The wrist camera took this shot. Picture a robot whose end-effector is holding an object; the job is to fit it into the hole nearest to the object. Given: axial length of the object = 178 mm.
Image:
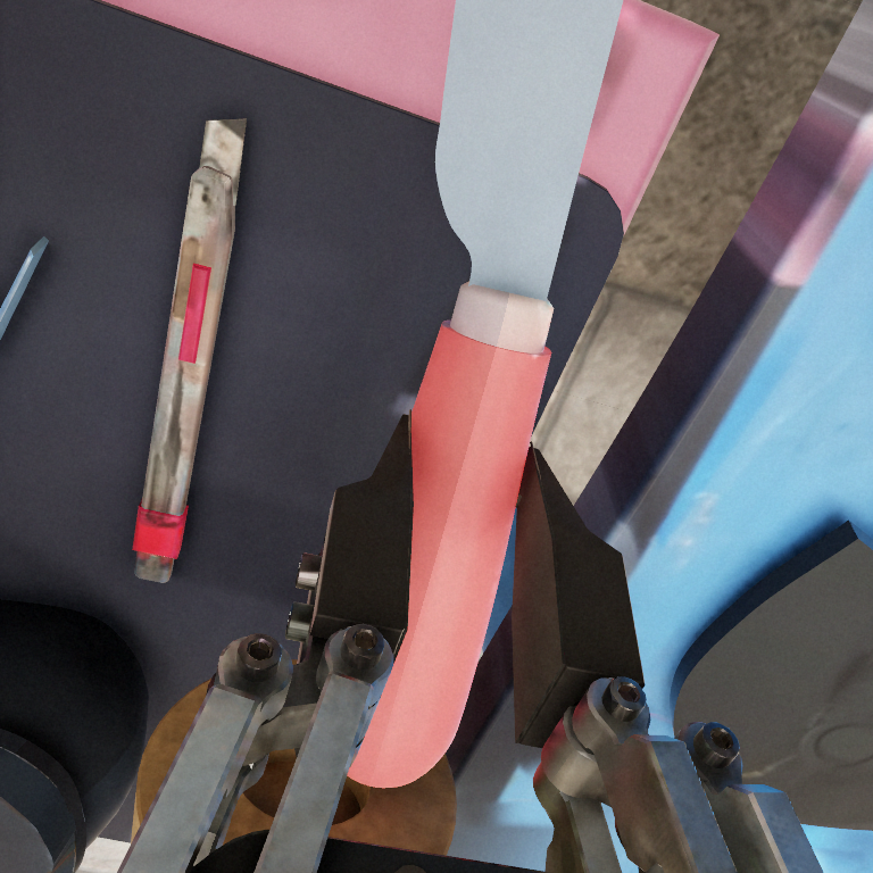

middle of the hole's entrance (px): x=303, y=778
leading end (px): x=373, y=767
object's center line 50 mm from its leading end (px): x=422, y=584
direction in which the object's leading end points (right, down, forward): [-0.23, 0.90, 0.38]
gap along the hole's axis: 10.6 mm
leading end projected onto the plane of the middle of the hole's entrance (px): x=364, y=796

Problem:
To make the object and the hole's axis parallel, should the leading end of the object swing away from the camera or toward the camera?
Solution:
away

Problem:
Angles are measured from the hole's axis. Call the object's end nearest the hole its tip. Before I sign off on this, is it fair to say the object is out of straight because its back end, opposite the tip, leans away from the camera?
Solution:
Yes

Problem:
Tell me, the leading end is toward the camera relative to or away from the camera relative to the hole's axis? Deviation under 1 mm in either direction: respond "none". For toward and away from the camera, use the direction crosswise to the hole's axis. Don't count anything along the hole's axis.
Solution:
none
